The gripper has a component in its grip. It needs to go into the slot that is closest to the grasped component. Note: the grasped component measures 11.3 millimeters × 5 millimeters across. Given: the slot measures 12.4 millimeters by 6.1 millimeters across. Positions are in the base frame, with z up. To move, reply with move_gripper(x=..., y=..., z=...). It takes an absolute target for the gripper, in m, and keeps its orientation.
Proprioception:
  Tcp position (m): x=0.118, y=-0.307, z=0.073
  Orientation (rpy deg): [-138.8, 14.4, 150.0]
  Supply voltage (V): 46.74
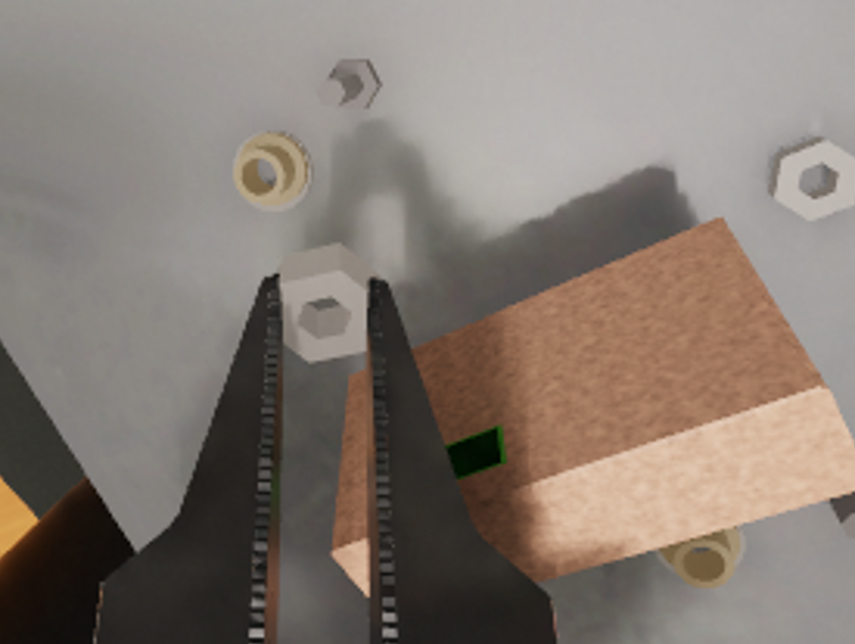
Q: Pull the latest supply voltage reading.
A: 46.74 V
